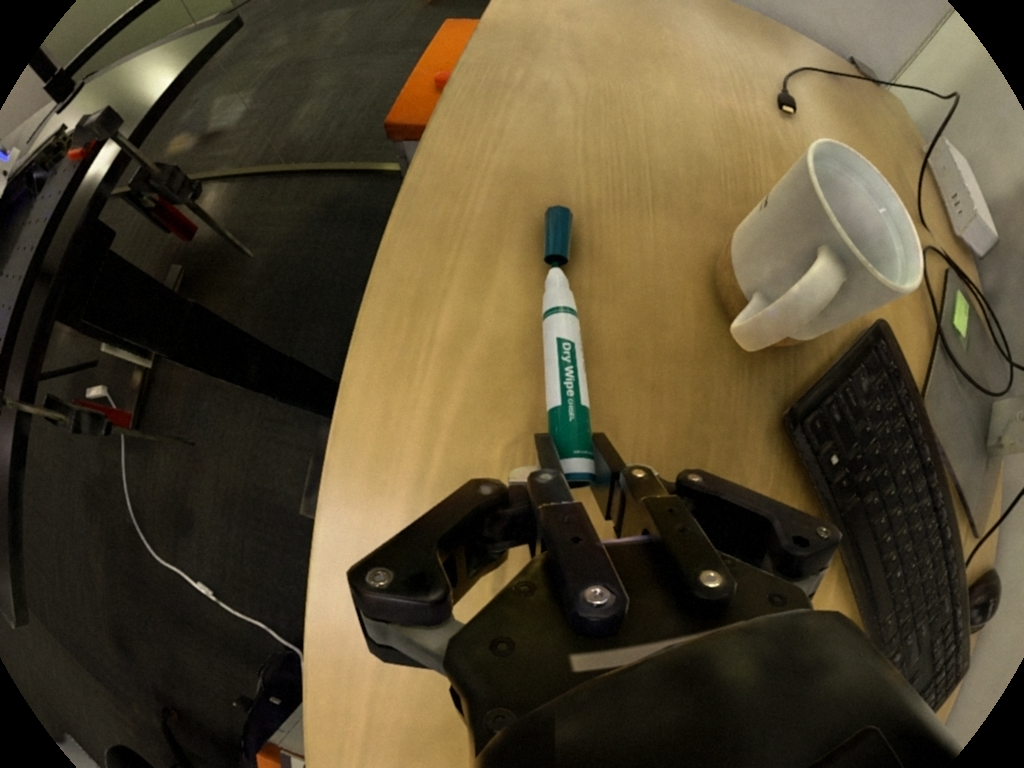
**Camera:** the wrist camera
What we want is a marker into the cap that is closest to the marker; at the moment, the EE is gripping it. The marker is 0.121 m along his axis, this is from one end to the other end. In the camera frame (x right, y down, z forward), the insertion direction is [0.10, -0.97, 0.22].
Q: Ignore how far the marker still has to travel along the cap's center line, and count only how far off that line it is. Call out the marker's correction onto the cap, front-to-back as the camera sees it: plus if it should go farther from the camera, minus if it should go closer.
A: +9.8 mm
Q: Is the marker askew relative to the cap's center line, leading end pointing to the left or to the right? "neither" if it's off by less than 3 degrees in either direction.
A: Left
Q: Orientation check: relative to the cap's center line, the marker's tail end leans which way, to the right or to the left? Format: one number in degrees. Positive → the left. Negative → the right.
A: -7
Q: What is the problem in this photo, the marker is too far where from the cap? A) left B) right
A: A
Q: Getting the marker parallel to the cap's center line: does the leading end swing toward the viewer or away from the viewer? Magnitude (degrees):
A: 14 degrees toward
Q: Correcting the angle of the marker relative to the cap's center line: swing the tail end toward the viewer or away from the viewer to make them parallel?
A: Away
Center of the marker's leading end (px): (554, 262)
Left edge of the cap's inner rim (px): (544, 259)
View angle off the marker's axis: 47 degrees
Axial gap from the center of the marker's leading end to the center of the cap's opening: 0.74 cm
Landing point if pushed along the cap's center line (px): (554, 251)
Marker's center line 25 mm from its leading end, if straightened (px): (551, 303)
